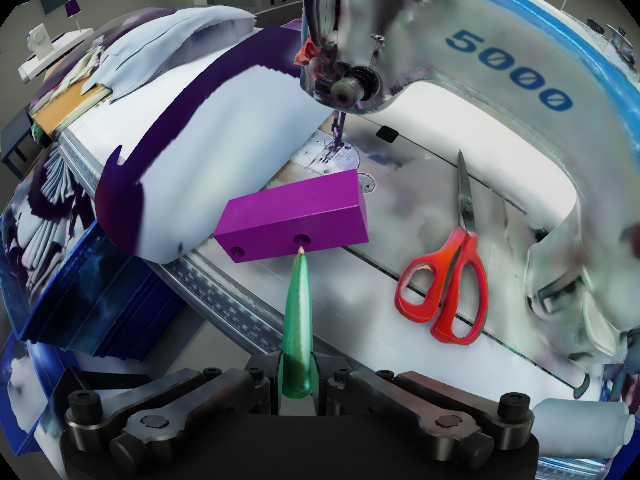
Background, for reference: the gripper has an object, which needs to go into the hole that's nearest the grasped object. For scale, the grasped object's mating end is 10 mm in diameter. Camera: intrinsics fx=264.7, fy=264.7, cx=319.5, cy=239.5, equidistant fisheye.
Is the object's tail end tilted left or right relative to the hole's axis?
right

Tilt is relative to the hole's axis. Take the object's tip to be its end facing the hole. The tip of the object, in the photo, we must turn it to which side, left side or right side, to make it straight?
right

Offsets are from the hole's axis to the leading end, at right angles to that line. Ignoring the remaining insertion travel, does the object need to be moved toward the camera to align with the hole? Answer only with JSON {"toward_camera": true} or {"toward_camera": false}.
{"toward_camera": true}

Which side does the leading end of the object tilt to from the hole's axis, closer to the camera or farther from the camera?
closer

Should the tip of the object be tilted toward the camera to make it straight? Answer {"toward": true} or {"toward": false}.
{"toward": false}

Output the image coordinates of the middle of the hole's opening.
x=302, y=240

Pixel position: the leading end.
x=301, y=246

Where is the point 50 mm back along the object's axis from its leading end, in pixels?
x=298, y=319

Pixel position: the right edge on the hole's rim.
x=310, y=241

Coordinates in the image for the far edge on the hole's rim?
x=301, y=246

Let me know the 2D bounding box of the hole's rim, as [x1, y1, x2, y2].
[293, 234, 310, 246]

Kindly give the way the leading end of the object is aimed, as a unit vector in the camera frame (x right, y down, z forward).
[0.00, -0.82, 0.57]

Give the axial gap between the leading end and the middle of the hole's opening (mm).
2 mm

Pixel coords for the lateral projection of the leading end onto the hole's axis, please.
x=301, y=242
